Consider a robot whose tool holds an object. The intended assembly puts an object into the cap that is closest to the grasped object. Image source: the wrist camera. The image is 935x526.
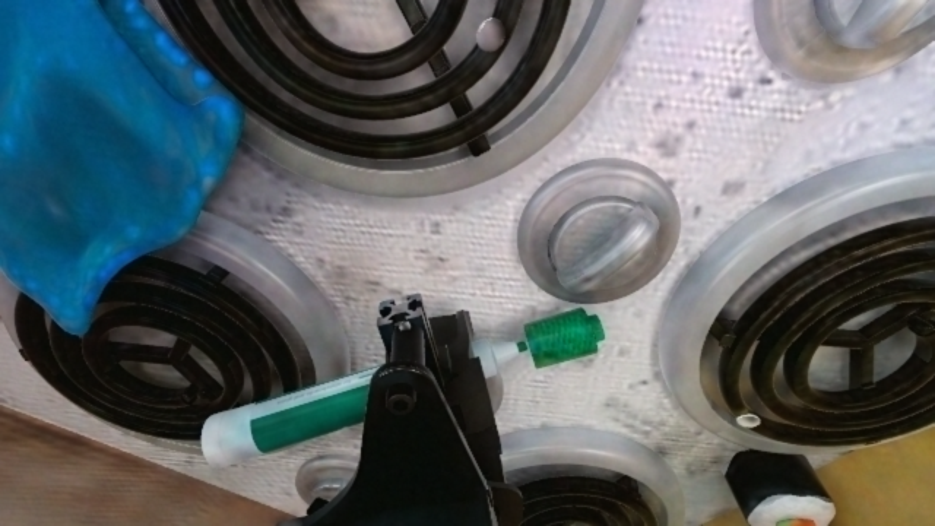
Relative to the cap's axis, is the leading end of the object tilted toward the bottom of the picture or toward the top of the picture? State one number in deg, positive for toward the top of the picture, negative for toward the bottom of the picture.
2
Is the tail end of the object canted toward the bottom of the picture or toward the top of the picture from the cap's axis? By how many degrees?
2° down
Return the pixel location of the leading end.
(526, 345)
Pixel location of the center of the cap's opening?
(529, 346)
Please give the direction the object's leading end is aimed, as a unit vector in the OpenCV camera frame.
[0.96, -0.27, 0.10]
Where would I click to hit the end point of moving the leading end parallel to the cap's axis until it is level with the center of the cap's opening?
(528, 344)
